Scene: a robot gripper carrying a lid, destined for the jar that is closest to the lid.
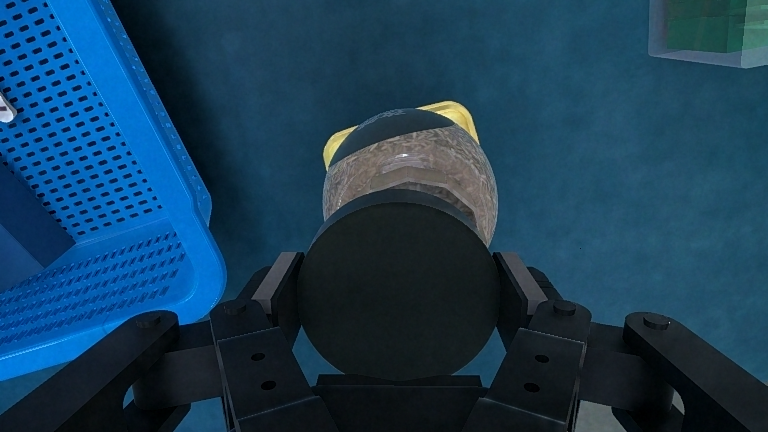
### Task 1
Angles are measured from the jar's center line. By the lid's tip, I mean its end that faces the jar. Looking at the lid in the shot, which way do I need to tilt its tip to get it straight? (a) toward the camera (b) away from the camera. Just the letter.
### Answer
a

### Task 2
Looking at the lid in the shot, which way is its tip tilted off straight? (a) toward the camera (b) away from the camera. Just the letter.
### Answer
b

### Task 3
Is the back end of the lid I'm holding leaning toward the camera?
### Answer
Yes.

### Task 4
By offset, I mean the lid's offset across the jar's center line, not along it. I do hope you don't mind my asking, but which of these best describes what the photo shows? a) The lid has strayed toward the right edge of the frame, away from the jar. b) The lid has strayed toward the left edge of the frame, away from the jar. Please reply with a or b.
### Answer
b
